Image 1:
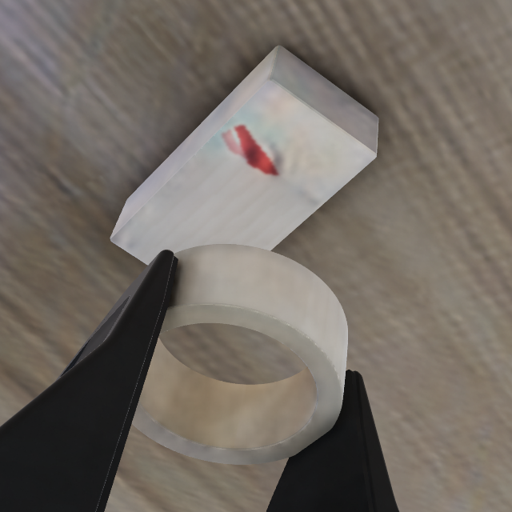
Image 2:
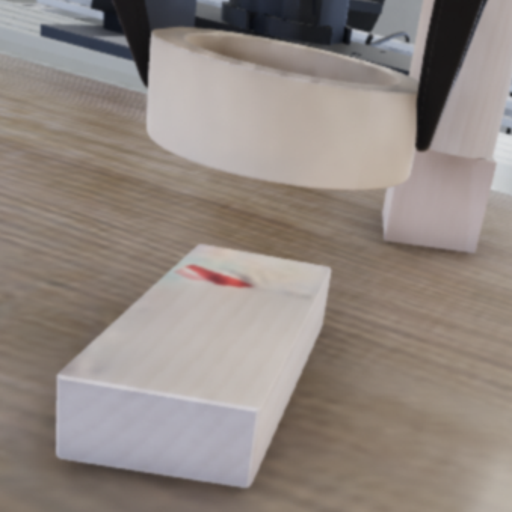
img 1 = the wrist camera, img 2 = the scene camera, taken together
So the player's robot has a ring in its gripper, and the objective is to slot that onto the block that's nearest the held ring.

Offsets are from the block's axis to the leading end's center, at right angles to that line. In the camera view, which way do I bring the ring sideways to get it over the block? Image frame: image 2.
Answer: To the left
